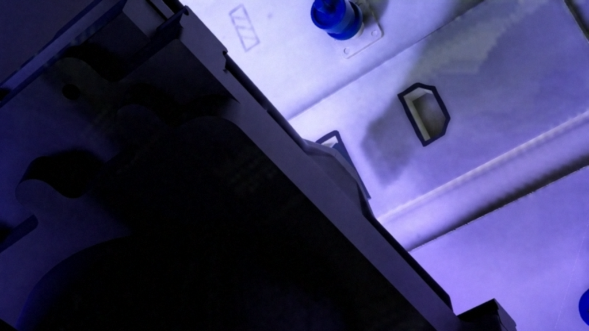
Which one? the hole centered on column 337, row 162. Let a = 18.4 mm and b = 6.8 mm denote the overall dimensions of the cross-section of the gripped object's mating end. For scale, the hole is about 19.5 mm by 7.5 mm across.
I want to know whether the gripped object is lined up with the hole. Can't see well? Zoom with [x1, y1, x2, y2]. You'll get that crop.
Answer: [300, 110, 480, 290]
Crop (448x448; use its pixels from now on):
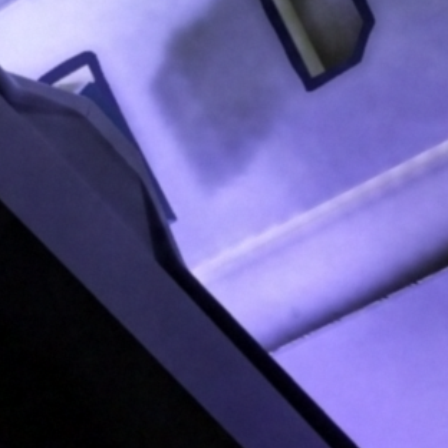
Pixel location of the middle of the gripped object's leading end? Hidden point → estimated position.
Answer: [127, 173]
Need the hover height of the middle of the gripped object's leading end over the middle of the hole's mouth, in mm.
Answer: 13.0
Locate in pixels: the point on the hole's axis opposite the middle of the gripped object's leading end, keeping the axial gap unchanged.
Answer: [54, 122]
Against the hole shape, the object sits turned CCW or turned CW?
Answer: CCW
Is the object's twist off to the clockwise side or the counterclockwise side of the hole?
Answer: counterclockwise
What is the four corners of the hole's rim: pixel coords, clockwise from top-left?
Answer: [45, 85], [87, 61], [139, 177], [96, 200]
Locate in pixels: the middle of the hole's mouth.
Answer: [92, 130]
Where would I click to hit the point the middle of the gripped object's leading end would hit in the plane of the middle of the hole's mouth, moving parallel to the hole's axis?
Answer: [161, 179]
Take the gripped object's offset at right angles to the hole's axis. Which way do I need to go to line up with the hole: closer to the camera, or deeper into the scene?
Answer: Deeper into the scene.
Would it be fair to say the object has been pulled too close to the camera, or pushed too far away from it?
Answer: pulled
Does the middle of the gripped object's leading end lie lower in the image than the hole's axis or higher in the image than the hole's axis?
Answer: Lower
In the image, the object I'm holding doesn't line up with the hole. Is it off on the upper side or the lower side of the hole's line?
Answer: lower
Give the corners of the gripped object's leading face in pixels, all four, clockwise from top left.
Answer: [78, 129], [117, 104], [178, 220], [137, 244]
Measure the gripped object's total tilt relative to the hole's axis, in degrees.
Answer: 1
